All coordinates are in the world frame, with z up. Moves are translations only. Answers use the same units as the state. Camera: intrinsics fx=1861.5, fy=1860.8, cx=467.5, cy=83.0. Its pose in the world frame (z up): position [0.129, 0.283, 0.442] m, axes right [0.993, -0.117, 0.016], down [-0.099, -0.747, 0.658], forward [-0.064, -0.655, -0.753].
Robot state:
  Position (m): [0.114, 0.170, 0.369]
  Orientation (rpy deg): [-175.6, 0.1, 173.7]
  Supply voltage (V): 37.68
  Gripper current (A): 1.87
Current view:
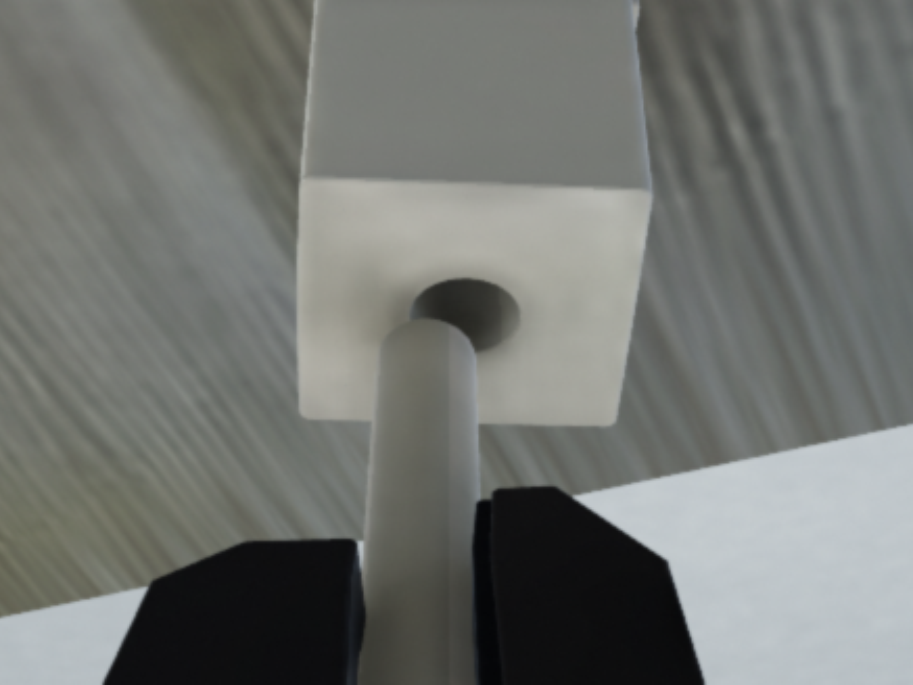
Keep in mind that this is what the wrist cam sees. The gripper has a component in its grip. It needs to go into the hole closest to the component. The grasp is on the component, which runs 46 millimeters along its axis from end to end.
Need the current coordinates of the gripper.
[0.114, 0.170, 0.369]
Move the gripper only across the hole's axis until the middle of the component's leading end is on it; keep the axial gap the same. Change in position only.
[0.004, 0.003, 0.000]
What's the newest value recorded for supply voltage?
37.68 V
